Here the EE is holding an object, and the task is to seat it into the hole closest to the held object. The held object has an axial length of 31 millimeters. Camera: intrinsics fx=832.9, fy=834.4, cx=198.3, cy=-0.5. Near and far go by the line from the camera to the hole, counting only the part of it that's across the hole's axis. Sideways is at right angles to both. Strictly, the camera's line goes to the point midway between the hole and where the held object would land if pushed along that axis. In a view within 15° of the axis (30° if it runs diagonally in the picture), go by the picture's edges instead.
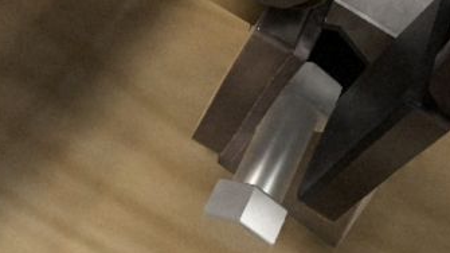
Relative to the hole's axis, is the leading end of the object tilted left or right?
left

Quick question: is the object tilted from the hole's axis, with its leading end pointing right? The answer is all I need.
no

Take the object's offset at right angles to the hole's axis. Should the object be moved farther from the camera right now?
No

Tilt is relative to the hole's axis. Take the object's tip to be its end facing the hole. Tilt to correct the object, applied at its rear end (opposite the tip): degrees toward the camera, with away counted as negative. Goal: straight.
4°

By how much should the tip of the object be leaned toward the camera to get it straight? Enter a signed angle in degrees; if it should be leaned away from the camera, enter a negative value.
-4°

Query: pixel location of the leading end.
(308, 80)

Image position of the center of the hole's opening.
(327, 60)

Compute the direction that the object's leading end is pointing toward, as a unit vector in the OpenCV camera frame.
[0.44, -0.73, 0.53]

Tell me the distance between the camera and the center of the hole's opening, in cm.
14.8 cm

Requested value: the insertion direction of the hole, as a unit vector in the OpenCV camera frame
[0.60, -0.56, 0.57]

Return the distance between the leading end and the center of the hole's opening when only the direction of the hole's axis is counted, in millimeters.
4.2 mm

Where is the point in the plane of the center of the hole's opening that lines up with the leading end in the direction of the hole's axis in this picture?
(320, 66)

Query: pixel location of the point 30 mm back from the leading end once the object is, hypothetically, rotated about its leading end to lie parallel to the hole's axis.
(205, 199)
